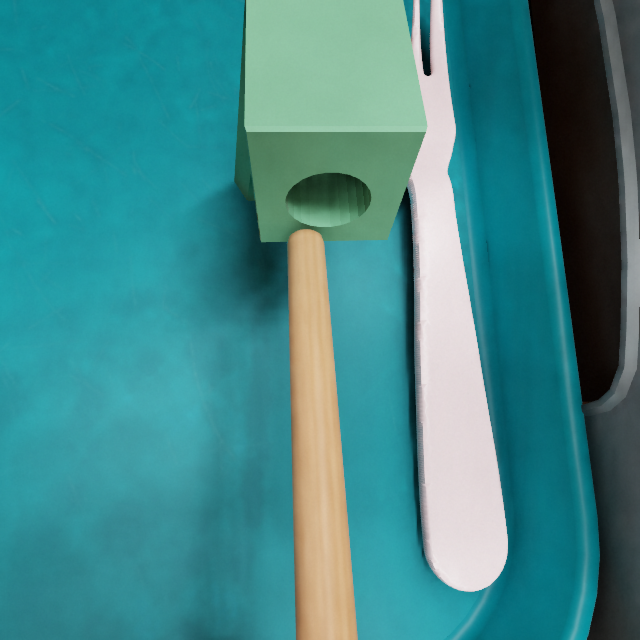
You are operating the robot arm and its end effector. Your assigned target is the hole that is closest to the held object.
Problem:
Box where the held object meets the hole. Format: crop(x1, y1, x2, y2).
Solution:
crop(120, 110, 420, 410)
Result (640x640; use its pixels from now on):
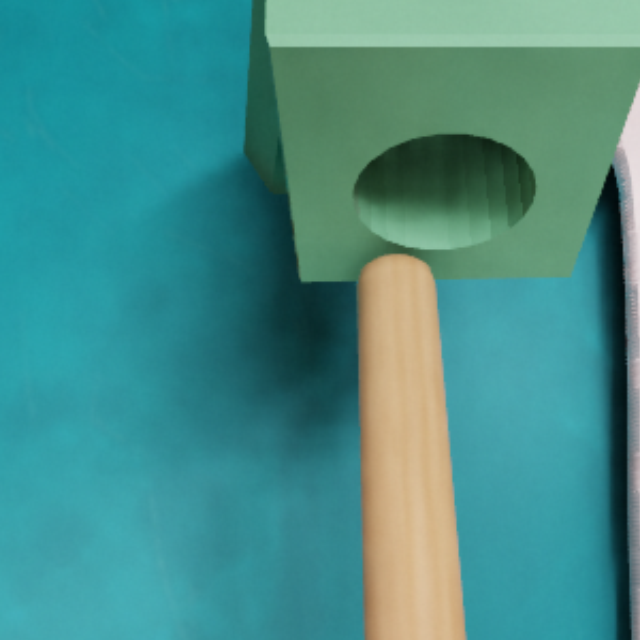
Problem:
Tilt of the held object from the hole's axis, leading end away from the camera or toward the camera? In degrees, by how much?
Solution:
1.3° toward
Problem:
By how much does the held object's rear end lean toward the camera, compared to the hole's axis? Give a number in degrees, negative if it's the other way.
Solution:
-1.3
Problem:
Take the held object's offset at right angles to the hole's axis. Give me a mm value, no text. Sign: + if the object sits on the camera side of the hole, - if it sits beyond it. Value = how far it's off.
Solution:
-6
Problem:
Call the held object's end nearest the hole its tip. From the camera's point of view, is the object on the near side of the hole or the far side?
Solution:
The far side.
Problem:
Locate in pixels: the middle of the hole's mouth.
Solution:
(444, 197)
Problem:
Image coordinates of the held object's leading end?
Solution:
(395, 268)
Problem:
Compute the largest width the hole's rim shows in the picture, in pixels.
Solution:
184
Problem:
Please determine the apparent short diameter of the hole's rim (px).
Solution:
116
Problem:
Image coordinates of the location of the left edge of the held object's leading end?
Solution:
(356, 271)
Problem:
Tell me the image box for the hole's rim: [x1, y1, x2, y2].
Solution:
[352, 133, 536, 249]
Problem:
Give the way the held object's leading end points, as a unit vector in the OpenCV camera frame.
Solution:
[-0.06, -0.93, 0.35]
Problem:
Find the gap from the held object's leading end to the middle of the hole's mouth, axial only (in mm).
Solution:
1
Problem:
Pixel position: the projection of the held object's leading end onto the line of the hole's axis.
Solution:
(445, 213)
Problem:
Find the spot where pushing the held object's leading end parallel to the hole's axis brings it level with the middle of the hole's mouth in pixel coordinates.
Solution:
(394, 253)
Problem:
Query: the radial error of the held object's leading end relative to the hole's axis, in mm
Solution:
6
